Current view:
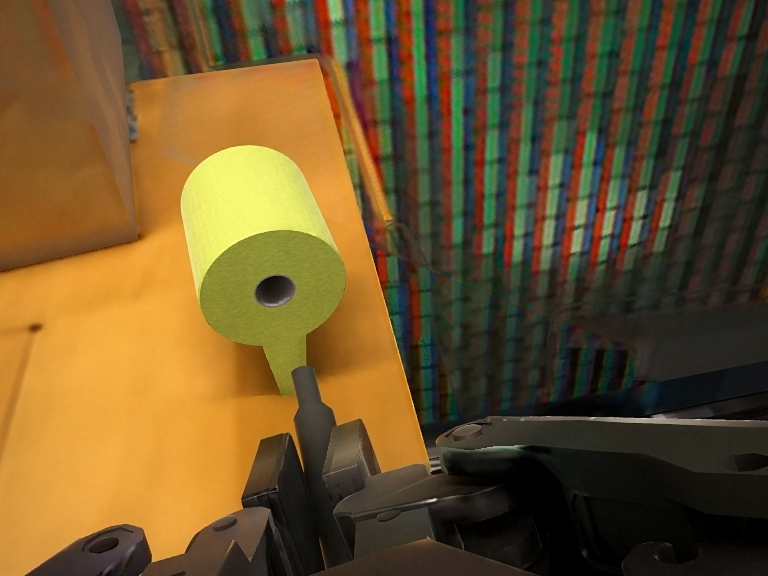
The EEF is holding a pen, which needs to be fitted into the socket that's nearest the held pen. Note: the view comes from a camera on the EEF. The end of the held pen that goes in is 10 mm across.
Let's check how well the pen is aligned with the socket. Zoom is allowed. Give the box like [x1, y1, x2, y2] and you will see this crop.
[40, 200, 390, 550]
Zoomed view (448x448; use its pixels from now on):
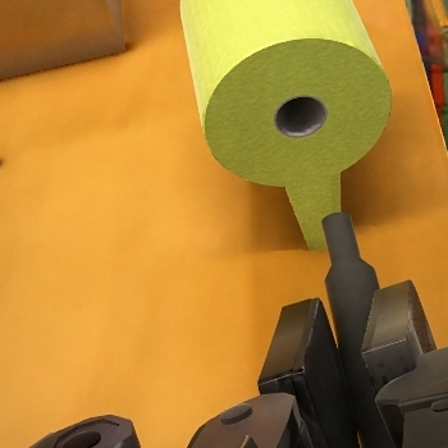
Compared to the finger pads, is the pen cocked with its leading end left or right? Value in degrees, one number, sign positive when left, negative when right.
0
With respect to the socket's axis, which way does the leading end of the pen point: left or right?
Right
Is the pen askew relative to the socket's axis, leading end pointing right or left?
Right
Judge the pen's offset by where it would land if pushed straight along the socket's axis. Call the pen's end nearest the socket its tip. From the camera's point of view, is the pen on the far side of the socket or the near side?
The near side
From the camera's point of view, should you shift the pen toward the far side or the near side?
The far side
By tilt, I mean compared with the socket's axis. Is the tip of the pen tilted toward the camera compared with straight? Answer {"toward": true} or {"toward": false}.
{"toward": true}
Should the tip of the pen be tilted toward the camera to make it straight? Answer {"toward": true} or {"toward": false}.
{"toward": false}
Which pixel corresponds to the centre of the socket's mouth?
[300, 116]
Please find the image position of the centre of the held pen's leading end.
[336, 220]
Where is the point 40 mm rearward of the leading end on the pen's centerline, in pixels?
[382, 414]
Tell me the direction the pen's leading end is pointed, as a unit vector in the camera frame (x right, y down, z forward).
[-0.27, -0.77, 0.58]
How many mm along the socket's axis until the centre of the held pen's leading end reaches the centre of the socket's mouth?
36 mm
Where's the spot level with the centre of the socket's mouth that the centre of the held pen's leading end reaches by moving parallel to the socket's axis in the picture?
[299, 108]
